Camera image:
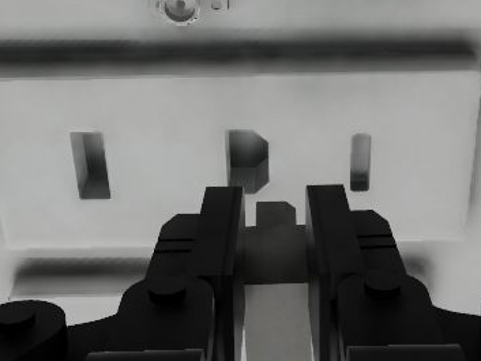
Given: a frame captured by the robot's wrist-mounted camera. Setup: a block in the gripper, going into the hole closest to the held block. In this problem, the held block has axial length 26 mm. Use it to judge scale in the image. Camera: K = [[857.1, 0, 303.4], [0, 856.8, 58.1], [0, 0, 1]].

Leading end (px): (277, 232)
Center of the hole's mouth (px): (247, 162)
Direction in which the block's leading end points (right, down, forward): [-0.03, -0.49, 0.87]
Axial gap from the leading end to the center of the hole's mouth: 0.0278 m
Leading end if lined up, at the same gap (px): (243, 239)
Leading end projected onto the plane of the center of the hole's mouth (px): (277, 156)
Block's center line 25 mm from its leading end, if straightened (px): (276, 320)
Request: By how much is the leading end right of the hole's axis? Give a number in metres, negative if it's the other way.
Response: 0.0071
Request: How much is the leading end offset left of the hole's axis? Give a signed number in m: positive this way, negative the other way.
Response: -0.0071
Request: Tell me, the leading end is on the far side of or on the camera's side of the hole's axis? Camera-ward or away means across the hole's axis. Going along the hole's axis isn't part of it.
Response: Camera's side
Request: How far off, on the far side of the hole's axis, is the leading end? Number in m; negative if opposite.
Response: -0.0021
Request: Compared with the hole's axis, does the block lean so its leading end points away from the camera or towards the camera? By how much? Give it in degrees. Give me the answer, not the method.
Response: Towards, 1°
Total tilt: 1°
